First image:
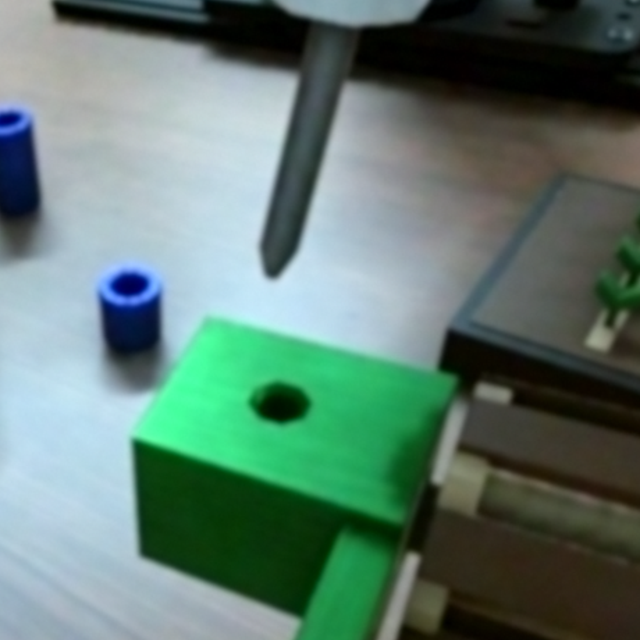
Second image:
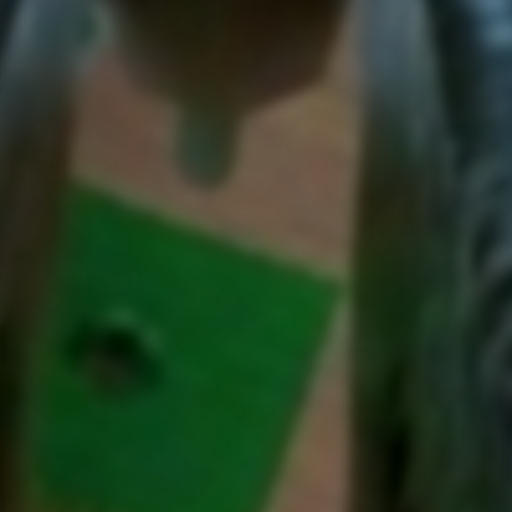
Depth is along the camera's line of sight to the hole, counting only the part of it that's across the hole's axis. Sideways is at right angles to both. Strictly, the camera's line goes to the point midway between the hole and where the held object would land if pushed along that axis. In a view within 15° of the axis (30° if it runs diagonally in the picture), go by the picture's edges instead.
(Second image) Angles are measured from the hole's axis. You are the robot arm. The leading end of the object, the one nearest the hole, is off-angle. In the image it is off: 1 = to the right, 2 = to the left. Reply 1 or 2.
1
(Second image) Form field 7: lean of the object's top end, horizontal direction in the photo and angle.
Left, 6°
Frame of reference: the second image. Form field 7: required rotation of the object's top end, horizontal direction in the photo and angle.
Right, 6°
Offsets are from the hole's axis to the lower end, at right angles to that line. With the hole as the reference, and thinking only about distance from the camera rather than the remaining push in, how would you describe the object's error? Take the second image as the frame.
Further from the camera than the target
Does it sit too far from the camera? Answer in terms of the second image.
Yes.
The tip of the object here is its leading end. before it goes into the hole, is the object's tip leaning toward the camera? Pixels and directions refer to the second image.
no
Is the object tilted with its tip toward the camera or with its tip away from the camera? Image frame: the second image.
It's tilted 7° with its tip away from the camera.
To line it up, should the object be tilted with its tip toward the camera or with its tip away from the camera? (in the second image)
Tilt it 7° with its tip toward the camera.
